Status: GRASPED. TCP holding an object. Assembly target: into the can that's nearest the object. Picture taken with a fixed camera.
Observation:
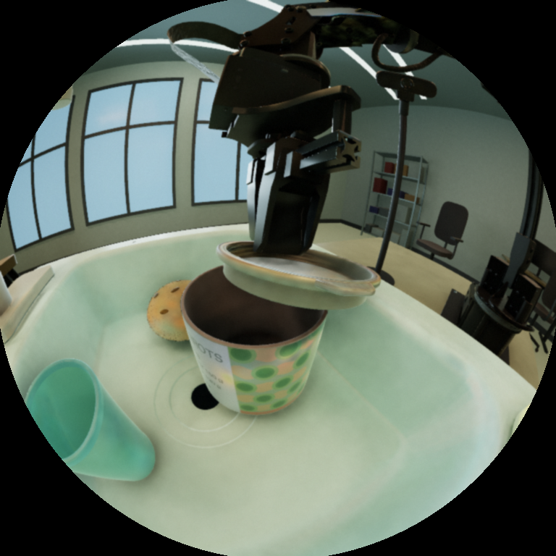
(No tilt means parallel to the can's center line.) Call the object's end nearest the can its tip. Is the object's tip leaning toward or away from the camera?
It's leaning toward the camera.
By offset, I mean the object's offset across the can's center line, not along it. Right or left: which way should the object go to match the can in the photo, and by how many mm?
Left, 17 mm
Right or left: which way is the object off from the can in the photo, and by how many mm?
Right, 17 mm
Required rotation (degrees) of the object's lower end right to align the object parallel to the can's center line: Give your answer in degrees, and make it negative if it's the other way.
5
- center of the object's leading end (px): (296, 277)
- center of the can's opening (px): (254, 291)
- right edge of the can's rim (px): (324, 296)
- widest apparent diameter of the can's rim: 140 px
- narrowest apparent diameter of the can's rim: 82 px
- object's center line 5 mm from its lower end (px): (298, 265)
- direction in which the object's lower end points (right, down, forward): [-0.16, 0.95, 0.28]
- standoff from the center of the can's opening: 8 mm
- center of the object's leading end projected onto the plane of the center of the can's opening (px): (293, 293)
